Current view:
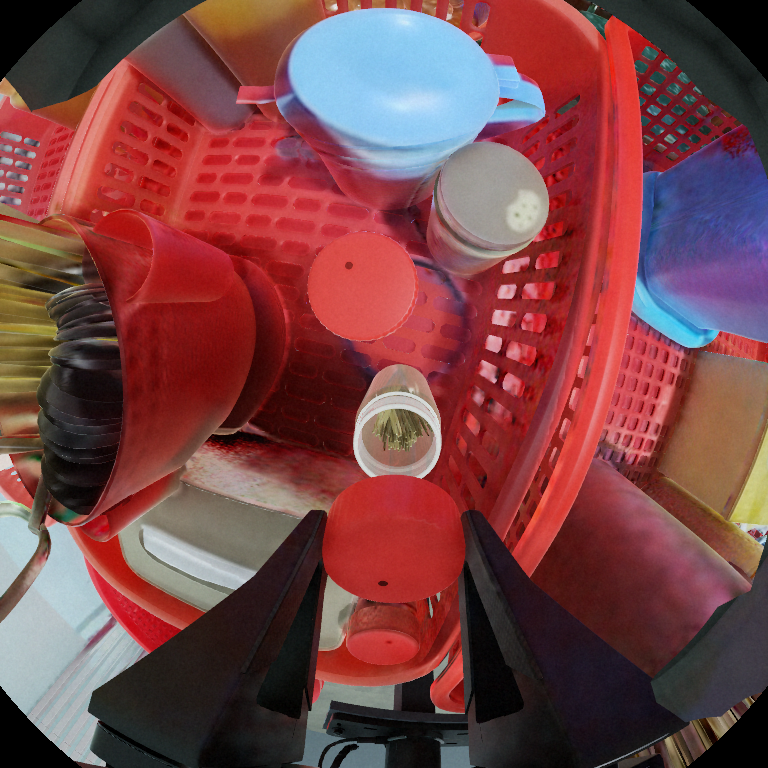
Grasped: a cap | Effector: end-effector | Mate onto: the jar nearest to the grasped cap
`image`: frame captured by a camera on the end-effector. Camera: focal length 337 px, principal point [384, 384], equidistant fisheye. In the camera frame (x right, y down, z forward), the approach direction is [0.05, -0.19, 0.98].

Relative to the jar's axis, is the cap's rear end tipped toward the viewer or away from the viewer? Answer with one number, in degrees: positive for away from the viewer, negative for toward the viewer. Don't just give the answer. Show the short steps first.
If it were straight, the cap would be seen about 35° from end-on
It's seen about 44° from end-on
Its rear end leans 44 - 35 = 9° away from the viewer, so its leading end points toward the viewer
=> 9

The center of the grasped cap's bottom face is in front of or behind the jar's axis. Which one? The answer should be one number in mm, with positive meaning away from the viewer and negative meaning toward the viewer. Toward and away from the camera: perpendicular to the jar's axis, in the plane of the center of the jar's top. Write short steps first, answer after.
Leading end at [394, 527], jar at [397, 446]
Gap along the axis ≈ 32.0 mm
Pushed straight on, it lands at [396, 482]
Its miss has a component of 35.6 px away from the viewer
Scale that way ≈ 2.27 px/mm
Offset = 35.6 / 2.27 = 15.7 mm
=> 15.7
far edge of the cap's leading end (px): [391, 568]
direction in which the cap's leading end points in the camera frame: [0.04, -0.34, 0.94]
